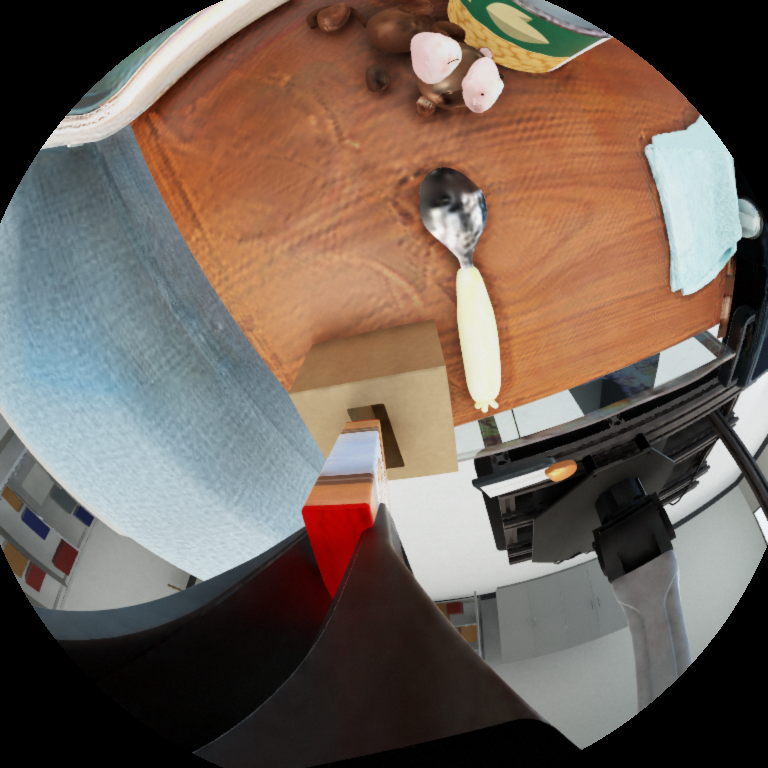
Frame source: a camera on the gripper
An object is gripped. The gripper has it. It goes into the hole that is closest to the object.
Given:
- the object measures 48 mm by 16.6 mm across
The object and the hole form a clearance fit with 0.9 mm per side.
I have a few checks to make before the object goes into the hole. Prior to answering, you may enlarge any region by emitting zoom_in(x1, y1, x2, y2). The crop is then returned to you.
zoom_in(280, 380, 530, 630)
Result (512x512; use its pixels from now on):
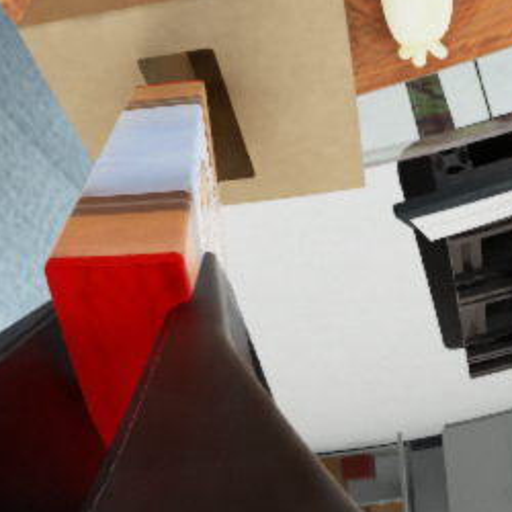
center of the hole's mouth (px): (201, 124)
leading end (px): (182, 175)
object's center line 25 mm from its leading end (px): (174, 226)
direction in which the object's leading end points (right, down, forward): [0.02, -0.15, 0.99]
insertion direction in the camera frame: [0.05, -0.60, 0.80]
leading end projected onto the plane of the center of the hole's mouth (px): (186, 132)
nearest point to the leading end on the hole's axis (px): (198, 168)

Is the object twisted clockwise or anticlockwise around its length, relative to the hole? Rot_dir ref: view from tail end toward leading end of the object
clockwise

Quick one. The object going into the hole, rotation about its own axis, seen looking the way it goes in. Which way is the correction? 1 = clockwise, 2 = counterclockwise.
2

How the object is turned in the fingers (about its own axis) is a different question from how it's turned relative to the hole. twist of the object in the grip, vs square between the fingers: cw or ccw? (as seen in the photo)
cw

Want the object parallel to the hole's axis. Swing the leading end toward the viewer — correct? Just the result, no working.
yes

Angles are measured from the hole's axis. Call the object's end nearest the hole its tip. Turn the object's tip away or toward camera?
toward

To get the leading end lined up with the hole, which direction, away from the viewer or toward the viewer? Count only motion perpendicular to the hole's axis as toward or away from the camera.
toward

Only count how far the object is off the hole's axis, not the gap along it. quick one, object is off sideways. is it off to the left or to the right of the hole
to the left

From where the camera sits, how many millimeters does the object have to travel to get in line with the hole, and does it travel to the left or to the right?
4 mm, to the right
